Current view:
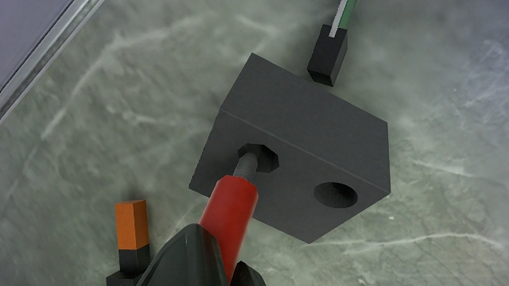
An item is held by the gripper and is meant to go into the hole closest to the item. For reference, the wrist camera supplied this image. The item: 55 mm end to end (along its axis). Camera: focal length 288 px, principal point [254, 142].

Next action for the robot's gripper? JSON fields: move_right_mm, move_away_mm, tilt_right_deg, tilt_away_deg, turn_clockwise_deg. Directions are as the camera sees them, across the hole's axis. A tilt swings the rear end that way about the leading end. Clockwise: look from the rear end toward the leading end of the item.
{"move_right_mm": 2.5, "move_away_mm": 2.7, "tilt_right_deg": 0, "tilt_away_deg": -1, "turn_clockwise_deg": 0}

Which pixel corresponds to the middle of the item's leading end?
[251, 155]

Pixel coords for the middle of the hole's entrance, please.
[258, 158]

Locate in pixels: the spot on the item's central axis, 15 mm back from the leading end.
[236, 193]

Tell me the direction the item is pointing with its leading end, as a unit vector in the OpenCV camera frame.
[0.28, -0.71, 0.65]

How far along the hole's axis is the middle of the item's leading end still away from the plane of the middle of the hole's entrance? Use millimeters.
2.0 mm

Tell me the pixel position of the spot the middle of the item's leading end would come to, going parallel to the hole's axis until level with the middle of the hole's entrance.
[253, 151]

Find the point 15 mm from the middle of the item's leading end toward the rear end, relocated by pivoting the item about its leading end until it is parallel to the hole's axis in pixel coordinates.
[236, 193]

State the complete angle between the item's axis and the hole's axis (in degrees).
1
